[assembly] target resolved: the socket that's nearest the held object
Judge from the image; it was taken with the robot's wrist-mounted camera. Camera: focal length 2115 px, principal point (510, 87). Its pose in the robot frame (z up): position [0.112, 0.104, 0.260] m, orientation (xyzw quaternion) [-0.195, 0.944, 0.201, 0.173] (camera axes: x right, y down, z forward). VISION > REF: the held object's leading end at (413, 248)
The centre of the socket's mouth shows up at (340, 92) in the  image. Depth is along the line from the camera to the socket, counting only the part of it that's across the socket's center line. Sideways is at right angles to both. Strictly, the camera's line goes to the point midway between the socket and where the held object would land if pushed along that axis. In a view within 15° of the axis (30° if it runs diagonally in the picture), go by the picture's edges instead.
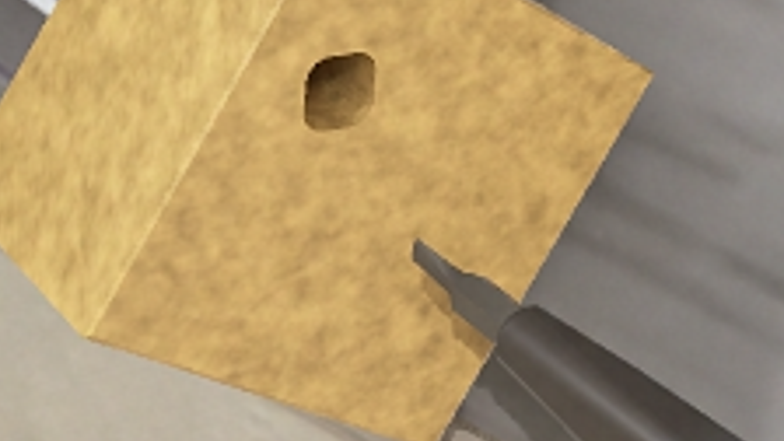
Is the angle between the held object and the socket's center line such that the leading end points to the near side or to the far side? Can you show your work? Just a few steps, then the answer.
Leading end at (413, 248)
30 mm back along its center line: (638, 429)
If it were straight, that would be at (605, 404)
The difference has a component of 46.5 px to the far side
At about 7.62 px/mm, that's 46.5 / 7.62 = 6.1 mm
Its tail end leans asin(6.1 / 30) = 12° that way, so its leading end points to the near side
Answer: near side
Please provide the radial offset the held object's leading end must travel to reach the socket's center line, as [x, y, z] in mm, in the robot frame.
[-3.5, -4.0, -7.1]
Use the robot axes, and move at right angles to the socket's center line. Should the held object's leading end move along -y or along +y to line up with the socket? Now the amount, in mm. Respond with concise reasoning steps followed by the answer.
Move toward the bottom of the picture ≈ -7.7 mm, along [0.17, 0.82, 0.55]
Move to the far side ≈ 4.3 mm, along [-0.52, 0.55, -0.65]
y: -7.7 × 0.82 + 4.3 × 0.55 = -3.9 mm
Answer: -y, 3.9 mm
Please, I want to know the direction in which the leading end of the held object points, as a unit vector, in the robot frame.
[0.92, 0.06, -0.38]
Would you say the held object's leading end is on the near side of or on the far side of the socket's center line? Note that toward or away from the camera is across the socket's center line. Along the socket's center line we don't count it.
near side
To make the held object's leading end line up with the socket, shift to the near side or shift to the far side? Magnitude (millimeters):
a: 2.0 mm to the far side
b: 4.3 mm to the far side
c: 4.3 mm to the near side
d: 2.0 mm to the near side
b
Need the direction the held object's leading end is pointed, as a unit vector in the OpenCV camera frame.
[-0.67, -0.47, 0.58]
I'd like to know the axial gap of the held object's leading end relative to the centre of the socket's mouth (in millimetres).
28.1 mm
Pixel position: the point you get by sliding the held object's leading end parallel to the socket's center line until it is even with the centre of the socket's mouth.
(268, 131)
